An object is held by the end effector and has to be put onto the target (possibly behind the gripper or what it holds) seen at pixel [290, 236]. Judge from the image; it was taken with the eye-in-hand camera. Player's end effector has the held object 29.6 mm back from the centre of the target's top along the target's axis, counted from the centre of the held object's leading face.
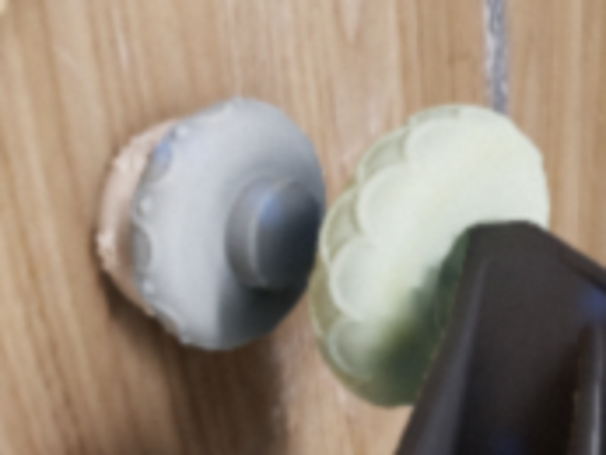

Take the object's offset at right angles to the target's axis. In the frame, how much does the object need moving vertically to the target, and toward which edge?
3 mm, toward the bottom edge

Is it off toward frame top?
Yes

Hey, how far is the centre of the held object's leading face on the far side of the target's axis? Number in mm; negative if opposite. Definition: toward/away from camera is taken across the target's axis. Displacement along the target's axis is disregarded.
5

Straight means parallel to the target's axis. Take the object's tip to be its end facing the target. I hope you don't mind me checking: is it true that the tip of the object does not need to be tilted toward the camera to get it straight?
No

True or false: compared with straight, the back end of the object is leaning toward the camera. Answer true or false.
true

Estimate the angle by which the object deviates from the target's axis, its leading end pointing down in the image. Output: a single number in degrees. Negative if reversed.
-10

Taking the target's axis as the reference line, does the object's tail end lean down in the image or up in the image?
Down

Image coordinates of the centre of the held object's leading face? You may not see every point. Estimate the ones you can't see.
(410, 247)

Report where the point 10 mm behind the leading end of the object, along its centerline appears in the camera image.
(445, 263)

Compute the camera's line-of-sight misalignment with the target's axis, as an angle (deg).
50 deg

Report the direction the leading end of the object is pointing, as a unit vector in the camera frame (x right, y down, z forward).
[-0.76, -0.37, 0.54]

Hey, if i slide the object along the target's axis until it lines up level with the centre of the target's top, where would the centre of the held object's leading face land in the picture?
(306, 227)

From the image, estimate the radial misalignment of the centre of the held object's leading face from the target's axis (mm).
6 mm
